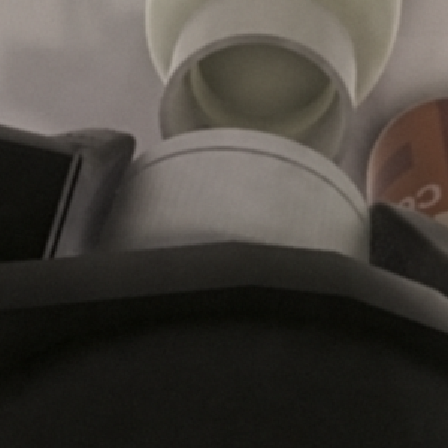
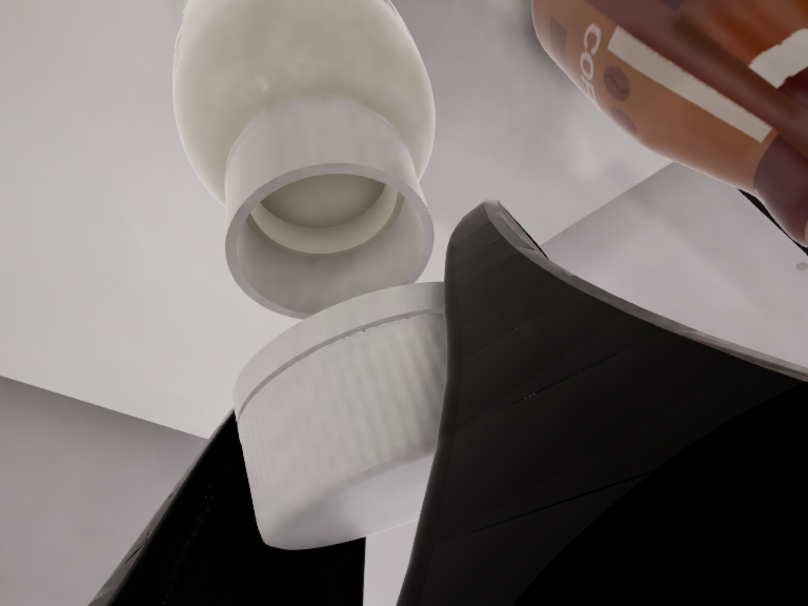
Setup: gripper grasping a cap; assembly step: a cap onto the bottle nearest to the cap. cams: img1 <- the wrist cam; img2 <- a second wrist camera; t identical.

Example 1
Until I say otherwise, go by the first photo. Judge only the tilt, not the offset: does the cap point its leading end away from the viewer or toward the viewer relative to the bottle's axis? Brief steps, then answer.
If it were straight, the cap would be seen about 38° from end-on
It's seen about 50° from end-on
Its tail end leans 50 - 38 = 12° away from the viewer, so its leading end points toward the viewer
=> toward

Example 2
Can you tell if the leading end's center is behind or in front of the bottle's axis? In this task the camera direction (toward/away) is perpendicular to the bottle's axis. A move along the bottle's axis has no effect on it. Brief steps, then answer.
The first photo: leading end at (241, 224), bottle at (257, 121)
The second photo: leading end at (379, 369), bottle at (334, 253)
Let g be the gap along the axis, d the offset away from the first photo's camera, and s the offset to the right in the first photo
s ≈ 0.0 mm
In the first photo it looks 15.4 mm out along the axis: 0.54 g + 0.84 d = 15.4
In the second photo it looks 3.4 mm across the axis (right is positive): 0.75 d + 0.66 s = 3.4
Solving: g = 21.5 mm, d = 4.5 mm
=> behind

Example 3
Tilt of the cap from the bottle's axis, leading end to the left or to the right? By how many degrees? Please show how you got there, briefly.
Leading end at (241, 224)
10 mm back along its center line: (230, 280)
If it were straight, that would be at (234, 270)
The difference has a component of 2.8 px to the left
At about 7.12 px/mm, that's 2.8 / 7.12 = 0.4 mm
Its tail end leans asin(0.4 / 10) = 2° that way, so its leading end points to the right
=> right, 2°
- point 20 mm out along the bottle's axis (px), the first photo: (246, 193)
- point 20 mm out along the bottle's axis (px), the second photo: (351, 351)
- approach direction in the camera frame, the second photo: [-0.20, -0.73, 0.65]
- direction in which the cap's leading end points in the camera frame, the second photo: [-0.32, -0.80, 0.50]
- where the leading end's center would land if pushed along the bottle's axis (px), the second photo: (356, 262)
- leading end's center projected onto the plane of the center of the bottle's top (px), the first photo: (254, 143)

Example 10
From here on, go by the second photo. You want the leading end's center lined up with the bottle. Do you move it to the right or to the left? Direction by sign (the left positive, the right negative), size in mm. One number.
+3.3

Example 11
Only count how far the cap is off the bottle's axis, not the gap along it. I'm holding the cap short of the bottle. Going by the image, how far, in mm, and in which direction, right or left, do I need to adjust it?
3.3 mm, left
